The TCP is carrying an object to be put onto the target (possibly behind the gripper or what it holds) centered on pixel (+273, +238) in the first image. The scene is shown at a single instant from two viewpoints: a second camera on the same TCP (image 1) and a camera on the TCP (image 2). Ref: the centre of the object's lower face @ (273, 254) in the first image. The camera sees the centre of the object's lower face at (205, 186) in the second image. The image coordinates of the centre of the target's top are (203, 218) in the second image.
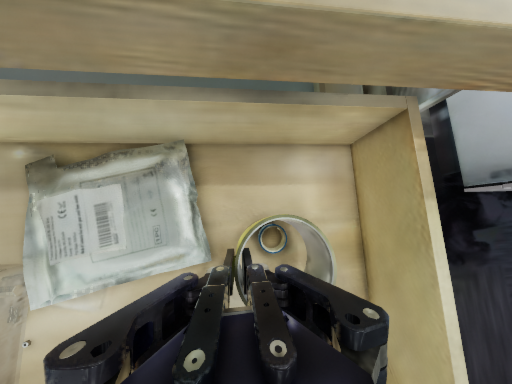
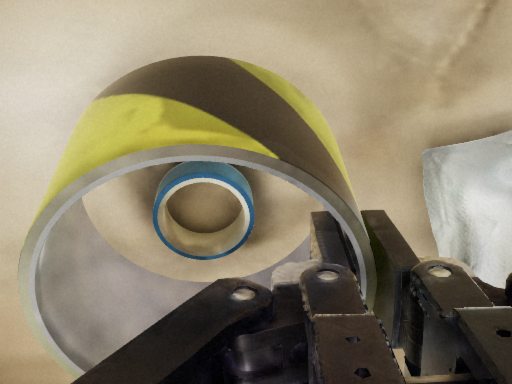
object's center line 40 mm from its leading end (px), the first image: (283, 263)
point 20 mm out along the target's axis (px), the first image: (277, 242)
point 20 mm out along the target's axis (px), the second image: (202, 251)
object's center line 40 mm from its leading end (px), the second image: (202, 268)
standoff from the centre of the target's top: 7.2 mm
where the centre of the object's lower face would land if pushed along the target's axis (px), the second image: (205, 176)
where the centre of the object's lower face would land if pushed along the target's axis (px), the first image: (272, 252)
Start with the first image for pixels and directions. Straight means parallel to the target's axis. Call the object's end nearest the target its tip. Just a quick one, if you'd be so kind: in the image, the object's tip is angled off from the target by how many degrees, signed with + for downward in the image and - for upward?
+4°
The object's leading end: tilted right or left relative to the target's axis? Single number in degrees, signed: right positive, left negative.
0
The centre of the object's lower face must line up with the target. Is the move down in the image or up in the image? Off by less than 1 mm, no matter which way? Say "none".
up
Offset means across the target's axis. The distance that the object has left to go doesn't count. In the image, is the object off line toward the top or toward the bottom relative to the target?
Toward the bottom
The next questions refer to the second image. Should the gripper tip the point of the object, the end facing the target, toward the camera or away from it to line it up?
Away from it
